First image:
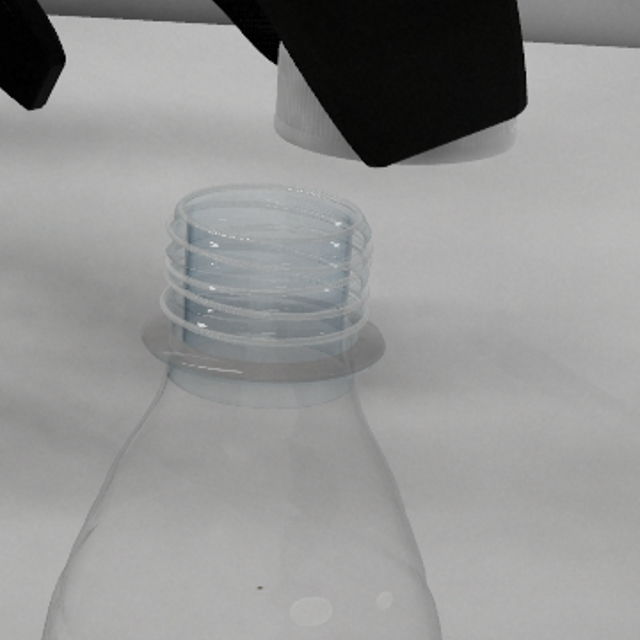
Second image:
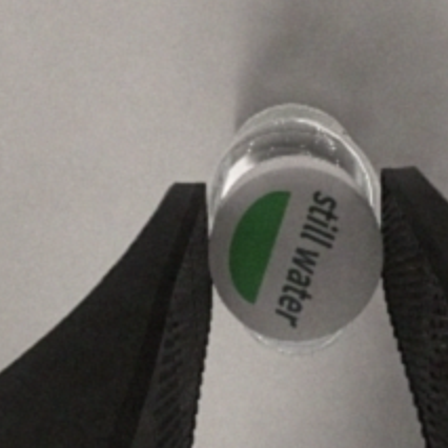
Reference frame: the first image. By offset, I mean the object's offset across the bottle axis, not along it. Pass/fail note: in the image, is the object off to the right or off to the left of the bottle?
Off to the right
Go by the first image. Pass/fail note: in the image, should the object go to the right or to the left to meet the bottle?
To the left
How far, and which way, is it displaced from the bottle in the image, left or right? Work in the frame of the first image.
15 mm right
